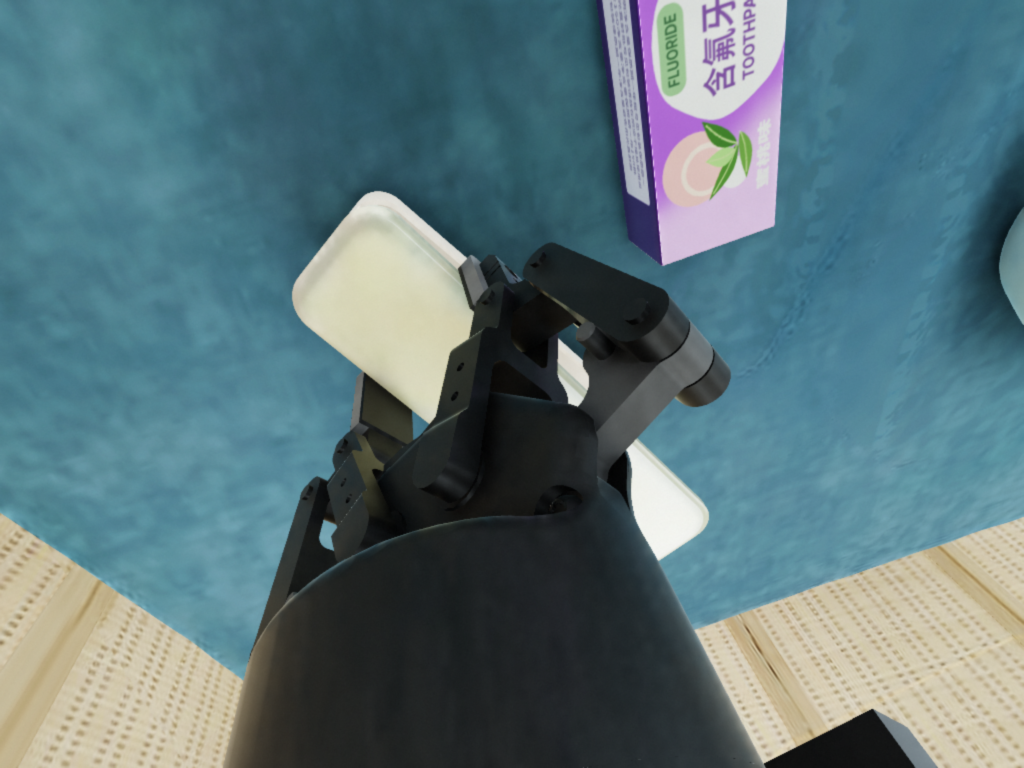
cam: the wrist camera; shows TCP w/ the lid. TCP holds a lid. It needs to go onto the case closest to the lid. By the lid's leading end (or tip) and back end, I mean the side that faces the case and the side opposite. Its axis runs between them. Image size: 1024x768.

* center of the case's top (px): (504, 360)
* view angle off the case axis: 33°
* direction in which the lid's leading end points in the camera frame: [-0.03, -0.42, 0.91]
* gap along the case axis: 52.9 mm
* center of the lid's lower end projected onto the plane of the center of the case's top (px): (501, 353)

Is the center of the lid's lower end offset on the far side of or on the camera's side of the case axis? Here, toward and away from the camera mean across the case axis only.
camera's side

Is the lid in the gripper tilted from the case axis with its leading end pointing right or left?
right

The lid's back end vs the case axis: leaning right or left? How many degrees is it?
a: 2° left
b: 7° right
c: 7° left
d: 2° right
c

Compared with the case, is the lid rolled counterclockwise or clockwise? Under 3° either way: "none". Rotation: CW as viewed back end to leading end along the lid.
none

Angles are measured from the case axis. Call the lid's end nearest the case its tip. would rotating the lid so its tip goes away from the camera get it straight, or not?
no

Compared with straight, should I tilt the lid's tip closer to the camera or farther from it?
Closer to the camera.
